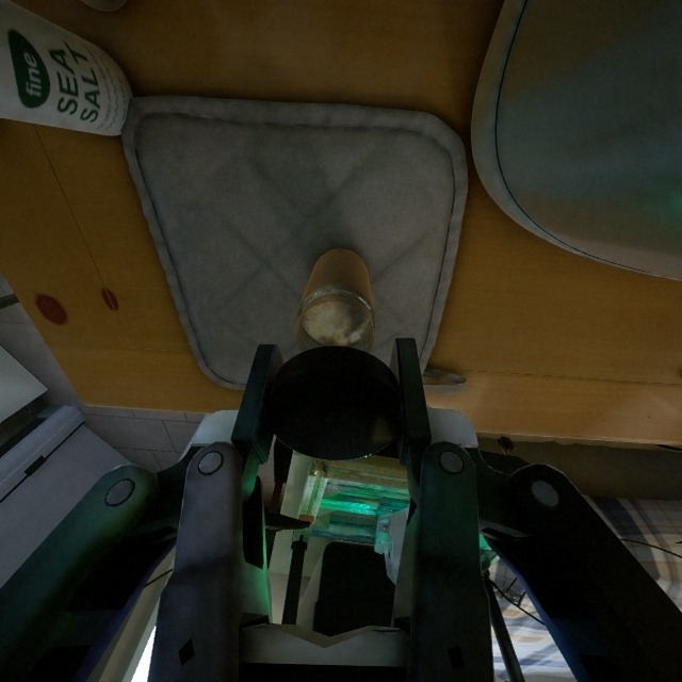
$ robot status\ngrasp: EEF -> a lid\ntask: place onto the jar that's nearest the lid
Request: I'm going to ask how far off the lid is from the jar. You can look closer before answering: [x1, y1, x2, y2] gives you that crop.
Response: [240, 270, 460, 490]
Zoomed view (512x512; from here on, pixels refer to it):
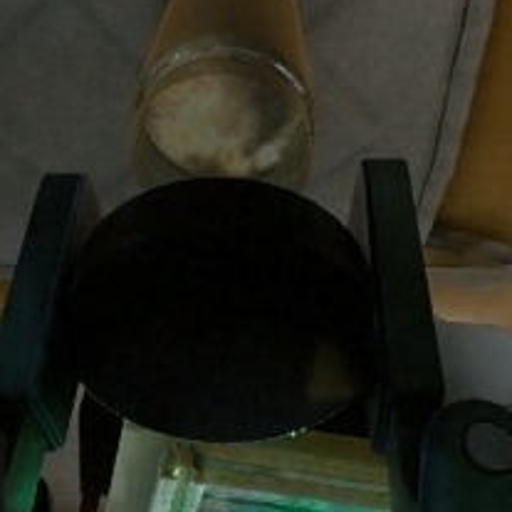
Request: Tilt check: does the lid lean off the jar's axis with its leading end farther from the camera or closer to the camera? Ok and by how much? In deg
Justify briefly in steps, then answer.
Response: If it were straight, the lid would be seen about 43° from end-on
It's seen about 46° from end-on
Its back end leans 46 - 43 = 3° farther from the camera, so its leading end points closer to the camera
So: 3° closer
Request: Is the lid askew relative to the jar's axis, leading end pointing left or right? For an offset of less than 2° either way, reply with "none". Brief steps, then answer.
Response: Leading end at (222, 294)
10 mm back along its center line: (220, 348)
If it were straight, that would be at (219, 345)
The difference has a component of 1.4 px right
At about 7.38 px/mm, that's 1.4 / 7.38 = 0.2 mm
Its back end leans asin(0.2 / 10) = 1° that way, so its leading end points left
So: none
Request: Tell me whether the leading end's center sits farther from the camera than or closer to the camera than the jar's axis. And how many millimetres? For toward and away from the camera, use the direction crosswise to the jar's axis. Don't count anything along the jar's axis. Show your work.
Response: Leading end at (222, 294), jar at (221, 159)
Gap along the axis ≈ 35.2 mm
Pushed straight on, it lands at (232, 169)
Its miss has a component of 9.3 px farther from the camera
Scale that way ≈ 4.35 px/mm
Offset = 9.3 / 4.35 = 2.1 mm
So: 2.1 mm farther
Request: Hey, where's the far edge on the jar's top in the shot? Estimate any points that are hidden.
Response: (215, 231)
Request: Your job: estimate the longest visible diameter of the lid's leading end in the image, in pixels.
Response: 293
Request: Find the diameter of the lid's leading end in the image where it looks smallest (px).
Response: 209
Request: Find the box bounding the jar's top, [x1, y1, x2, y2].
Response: [129, 74, 312, 231]
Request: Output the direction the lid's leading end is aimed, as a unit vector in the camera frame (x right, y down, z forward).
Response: [0.02, -0.56, 0.83]
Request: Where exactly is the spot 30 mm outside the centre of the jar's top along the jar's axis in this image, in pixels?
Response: (210, 258)
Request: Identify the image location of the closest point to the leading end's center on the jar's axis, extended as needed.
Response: (208, 282)
